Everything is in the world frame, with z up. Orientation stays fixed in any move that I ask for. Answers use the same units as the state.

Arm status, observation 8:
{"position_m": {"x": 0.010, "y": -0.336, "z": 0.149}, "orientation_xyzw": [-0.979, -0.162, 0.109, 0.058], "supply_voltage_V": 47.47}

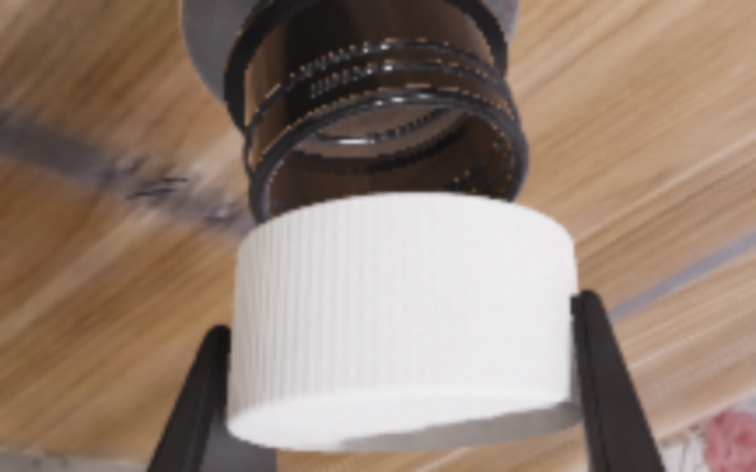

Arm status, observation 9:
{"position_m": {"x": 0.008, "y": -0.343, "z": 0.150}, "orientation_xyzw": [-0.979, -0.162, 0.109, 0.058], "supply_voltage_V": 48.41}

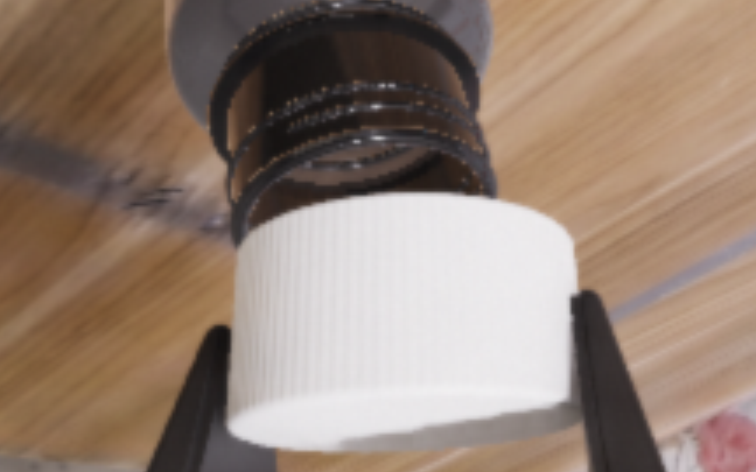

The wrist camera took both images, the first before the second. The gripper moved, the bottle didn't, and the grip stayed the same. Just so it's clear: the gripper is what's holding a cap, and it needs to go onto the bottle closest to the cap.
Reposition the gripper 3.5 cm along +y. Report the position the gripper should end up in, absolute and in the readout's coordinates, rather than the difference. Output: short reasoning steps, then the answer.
Now at {"x": 0.008, "y": -0.343, "z": 0.150}
Move by {"x": 0.000, "y": 0.035, "z": 0.000}
x: 0.008 + 0.000 = 0.008
y: -0.343 + 0.035 = -0.308
z: 0.150 + 0.000 = 0.150
Answer: {"x": 0.008, "y": -0.308, "z": 0.150}
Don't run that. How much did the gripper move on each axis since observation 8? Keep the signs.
{"x": -0.002, "y": -0.007, "z": 0.001}
